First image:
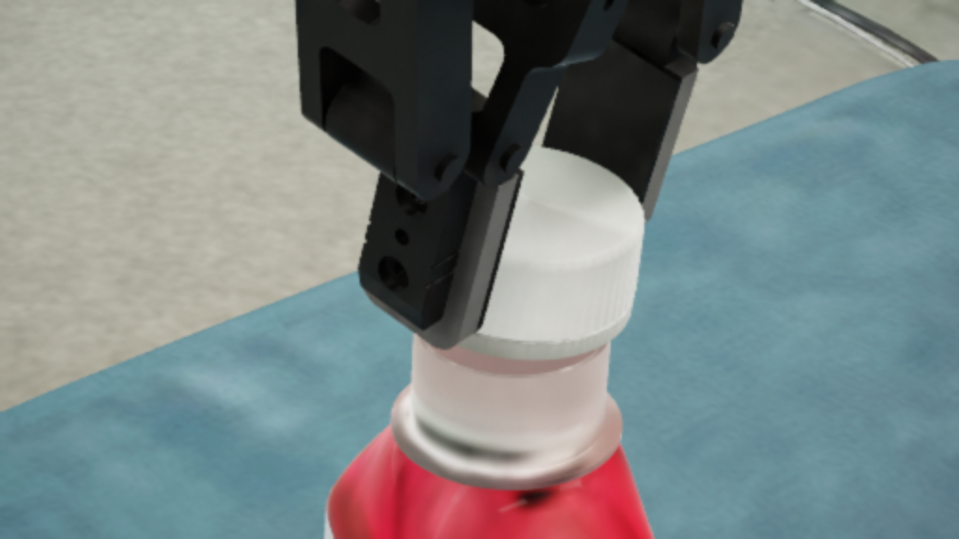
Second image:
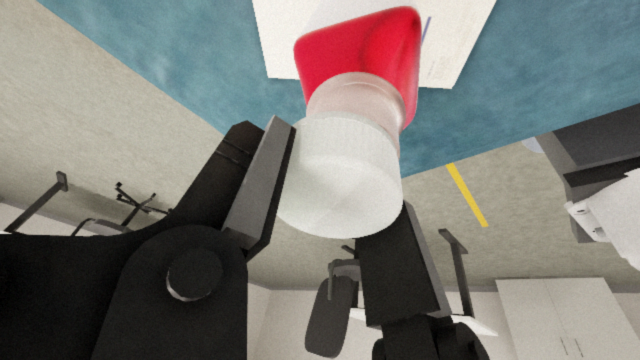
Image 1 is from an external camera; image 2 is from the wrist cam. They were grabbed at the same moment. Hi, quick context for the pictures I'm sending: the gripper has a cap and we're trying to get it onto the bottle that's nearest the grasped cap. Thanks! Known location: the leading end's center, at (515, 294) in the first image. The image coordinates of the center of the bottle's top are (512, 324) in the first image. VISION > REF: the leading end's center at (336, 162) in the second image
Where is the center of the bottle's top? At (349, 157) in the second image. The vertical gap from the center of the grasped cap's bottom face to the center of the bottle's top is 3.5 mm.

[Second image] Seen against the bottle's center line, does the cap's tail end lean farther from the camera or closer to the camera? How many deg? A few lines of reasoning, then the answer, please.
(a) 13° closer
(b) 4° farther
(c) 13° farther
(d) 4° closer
Leading end at (336, 162)
10 mm back along its center line: (333, 184)
If it were straight, that would be at (332, 185)
The difference has a component of 1.2 px closer to the camera
At about 1.79 px/mm, that's 1.2 / 1.79 = 0.7 mm
Its tail end leans asin(0.7 / 10) = 4° that way, so its leading end points farther from the camera
=> d
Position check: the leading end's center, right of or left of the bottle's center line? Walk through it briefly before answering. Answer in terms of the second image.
Leading end at (336, 162), bottle at (349, 157)
Gap along the axis ≈ 3.5 mm
Pushed straight on, it lands at (337, 155)
Its miss has a component of 12.3 px left
Scale that way ≈ 2.78 px/mm
Offset = 12.3 / 2.78 = 4.4 mm
=> Left
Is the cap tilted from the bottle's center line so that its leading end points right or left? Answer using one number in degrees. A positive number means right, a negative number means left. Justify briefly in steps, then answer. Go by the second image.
Leading end at (336, 162)
10 mm back along its center line: (333, 184)
If it were straight, that would be at (332, 185)
The difference has a component of 1.2 px right
At about 3.1 px/mm, that's 1.2 / 3.1 = 0.4 mm
Its tail end leans asin(0.4 / 10) = 2° that way, so its leading end points left
=> -2
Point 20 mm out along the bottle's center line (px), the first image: (517, 225)
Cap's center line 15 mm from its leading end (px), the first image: (524, 222)
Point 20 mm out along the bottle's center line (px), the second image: (343, 205)
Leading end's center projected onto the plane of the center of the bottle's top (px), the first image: (514, 310)
